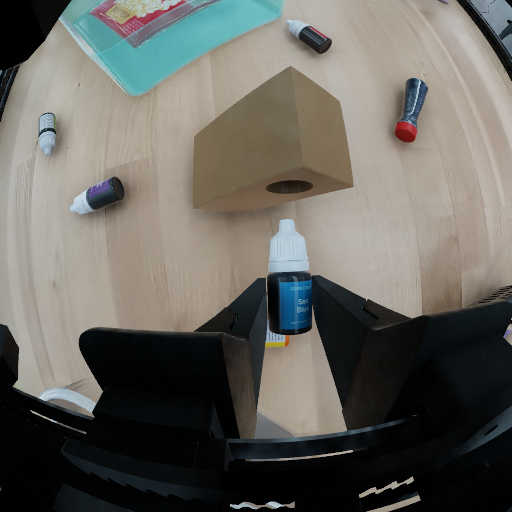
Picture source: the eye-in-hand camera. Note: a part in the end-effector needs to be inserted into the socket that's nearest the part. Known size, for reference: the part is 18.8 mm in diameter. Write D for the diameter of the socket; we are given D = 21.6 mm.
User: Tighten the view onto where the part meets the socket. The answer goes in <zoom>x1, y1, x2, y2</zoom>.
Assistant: <zoom>150, 170, 420, 440</zoom>
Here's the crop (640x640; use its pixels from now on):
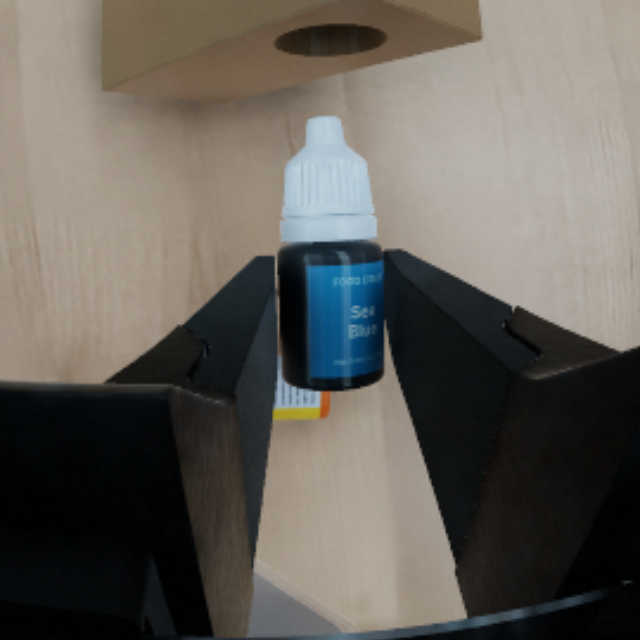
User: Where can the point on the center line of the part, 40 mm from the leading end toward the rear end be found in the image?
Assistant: (332, 341)
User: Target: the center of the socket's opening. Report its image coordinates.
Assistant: (330, 41)
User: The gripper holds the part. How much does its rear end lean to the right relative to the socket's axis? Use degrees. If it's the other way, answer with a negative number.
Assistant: 0
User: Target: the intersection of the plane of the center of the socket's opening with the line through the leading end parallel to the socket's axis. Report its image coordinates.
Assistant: (318, 37)
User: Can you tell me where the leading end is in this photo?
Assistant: (323, 118)
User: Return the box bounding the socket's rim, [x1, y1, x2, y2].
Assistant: [273, 24, 387, 56]
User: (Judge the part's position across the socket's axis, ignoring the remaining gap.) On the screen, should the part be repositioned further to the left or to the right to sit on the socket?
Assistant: It should be repositioned further to the right.
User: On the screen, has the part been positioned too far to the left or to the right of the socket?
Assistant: It has been positioned too far to the left.
